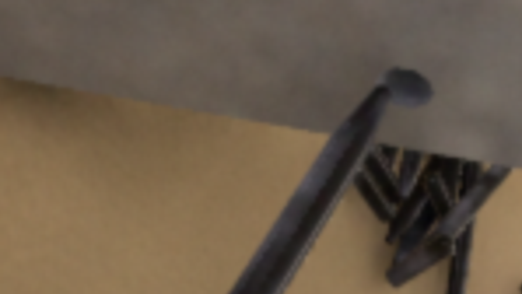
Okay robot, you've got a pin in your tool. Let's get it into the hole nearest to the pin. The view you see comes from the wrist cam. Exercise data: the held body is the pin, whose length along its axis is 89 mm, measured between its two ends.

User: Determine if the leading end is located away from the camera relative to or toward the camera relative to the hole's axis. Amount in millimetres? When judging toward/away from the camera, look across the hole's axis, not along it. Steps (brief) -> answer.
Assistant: Leading end at (385, 87), hole at (404, 88)
Gap along the axis ≈ 1.3 mm
Pushed straight in, it lands at (388, 79)
Its miss has a component of 4.0 px toward the camera
Scale that way ≈ 5.42 px/mm
Offset = 4.0 / 5.42 = 0.7 mm
Final answer: 0.7 mm toward
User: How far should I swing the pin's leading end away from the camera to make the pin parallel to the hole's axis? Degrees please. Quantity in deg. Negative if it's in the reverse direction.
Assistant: 9
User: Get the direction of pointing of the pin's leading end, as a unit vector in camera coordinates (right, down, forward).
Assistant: [0.48, -0.67, 0.57]
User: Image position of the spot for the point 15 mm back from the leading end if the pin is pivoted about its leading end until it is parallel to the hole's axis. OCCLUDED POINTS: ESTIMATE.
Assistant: (355, 193)
